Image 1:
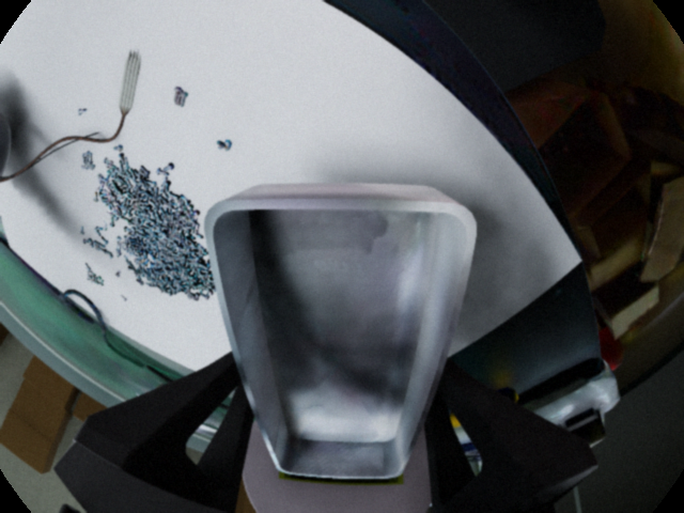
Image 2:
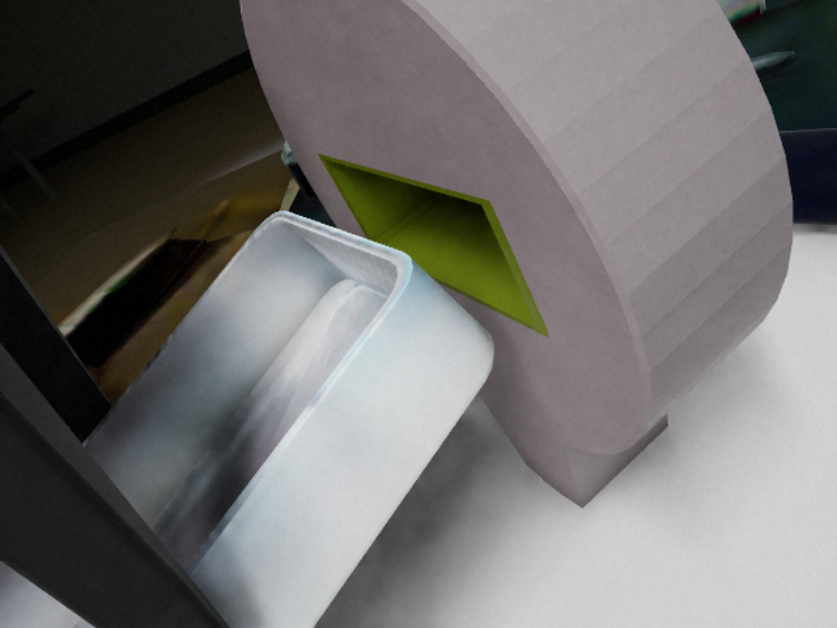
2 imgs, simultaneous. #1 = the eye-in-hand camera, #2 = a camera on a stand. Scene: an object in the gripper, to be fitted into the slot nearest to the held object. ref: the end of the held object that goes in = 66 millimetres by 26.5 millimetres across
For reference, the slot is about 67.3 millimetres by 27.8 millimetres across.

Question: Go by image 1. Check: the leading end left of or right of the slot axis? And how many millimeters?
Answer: Left, 2.0 mm
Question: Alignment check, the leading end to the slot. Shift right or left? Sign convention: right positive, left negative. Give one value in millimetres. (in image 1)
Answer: 2.0
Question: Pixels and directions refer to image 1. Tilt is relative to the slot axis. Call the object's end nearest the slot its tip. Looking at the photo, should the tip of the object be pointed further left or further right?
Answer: It should be pointed further left.
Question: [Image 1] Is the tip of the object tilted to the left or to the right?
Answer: The tip is tilted to the right.
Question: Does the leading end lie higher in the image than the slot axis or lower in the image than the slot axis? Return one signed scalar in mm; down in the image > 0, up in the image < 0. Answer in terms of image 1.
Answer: 0.0
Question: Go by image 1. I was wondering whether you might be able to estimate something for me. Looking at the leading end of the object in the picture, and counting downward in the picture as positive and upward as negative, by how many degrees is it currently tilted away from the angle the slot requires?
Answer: +16°
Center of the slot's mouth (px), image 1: (342, 461)
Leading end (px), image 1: (340, 458)
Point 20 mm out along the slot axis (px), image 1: (344, 456)
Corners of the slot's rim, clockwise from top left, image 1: (289, 436), (396, 441), (398, 482), (284, 477)
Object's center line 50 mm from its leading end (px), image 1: (340, 411)
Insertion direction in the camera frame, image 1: [-0.05, 0.78, 0.62]
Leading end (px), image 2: (377, 266)
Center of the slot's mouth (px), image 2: (416, 232)
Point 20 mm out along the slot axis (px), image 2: (343, 287)
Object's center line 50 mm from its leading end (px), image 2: (229, 465)
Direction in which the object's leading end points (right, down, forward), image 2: [0.58, -0.80, 0.14]
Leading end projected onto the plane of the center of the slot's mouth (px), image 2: (421, 233)
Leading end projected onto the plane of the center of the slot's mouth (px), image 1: (339, 461)
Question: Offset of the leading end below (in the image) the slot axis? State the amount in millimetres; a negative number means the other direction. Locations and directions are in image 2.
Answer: 0.9
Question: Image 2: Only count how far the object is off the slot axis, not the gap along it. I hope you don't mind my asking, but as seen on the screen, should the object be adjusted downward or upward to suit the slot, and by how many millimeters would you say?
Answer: Upward, 0.9 mm
